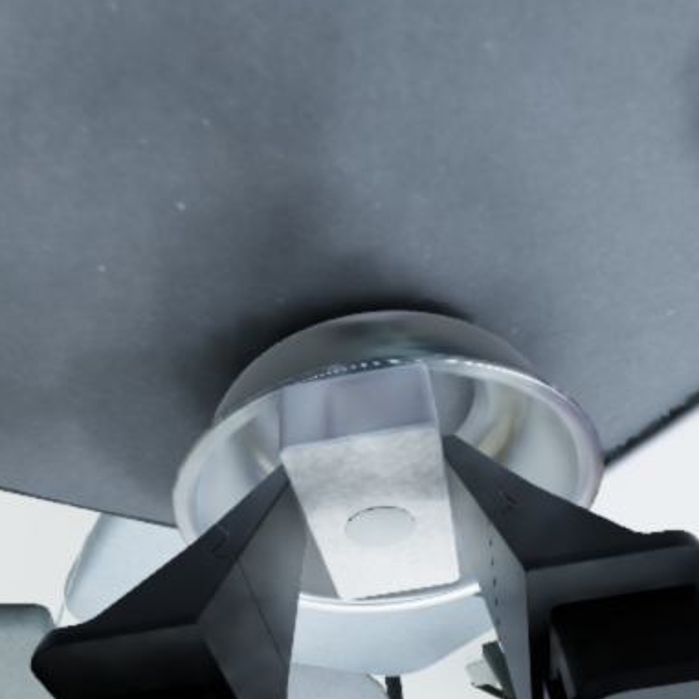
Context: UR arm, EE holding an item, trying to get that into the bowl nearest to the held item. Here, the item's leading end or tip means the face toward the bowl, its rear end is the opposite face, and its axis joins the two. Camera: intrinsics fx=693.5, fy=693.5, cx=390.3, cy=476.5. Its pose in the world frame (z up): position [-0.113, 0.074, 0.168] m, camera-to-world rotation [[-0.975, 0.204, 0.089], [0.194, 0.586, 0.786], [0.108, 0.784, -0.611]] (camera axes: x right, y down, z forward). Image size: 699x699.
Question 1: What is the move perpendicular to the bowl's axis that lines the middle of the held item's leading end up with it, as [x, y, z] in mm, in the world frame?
[0.7, 26.6, 0.0]
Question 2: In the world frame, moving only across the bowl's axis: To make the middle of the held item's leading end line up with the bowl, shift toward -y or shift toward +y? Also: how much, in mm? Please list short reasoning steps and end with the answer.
Move to the right ≈ 2.7 mm, along [-0.99, 0.13, 0.00]
Move further from the camera ≈ 26.4 mm, along [0.13, 0.99, 0.00]
y: 2.7 × 0.13 + 26.4 × 0.99 = 26.5 mm
=> 26.5 mm +y
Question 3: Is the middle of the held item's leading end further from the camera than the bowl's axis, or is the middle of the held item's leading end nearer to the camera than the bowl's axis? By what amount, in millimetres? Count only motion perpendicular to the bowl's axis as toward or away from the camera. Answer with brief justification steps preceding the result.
Leading end at [375, 464], bowl at [390, 512]
Gap along the axis ≈ 1.7 mm
Pushed straight in, it lands at [374, 459]
Its miss has a component of 54.3 px nearer to the camera
Scale that way ≈ 2.05 px/mm
Offset = 54.3 / 2.05 = 26.5 mm
=> 26.5 mm nearer
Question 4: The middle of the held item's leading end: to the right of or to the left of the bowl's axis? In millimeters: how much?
2.7 mm left
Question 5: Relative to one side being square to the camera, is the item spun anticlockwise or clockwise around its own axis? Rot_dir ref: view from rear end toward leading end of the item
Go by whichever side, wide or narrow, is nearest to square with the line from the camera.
anticlockwise
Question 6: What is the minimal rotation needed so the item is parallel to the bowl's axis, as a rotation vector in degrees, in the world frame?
[-1, 0, 0]
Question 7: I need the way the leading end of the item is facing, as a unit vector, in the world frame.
[0.00, 0.01, -1.00]
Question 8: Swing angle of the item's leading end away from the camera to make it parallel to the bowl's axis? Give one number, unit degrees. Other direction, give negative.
-1
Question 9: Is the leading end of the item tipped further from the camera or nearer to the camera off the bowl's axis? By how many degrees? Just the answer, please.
1° further
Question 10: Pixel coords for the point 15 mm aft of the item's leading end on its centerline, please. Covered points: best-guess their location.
[380, 508]
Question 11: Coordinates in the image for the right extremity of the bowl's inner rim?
[583, 488]
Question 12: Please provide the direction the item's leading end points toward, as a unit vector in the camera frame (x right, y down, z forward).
[-0.10, -0.78, 0.62]
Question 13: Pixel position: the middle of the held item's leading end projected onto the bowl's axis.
[391, 517]
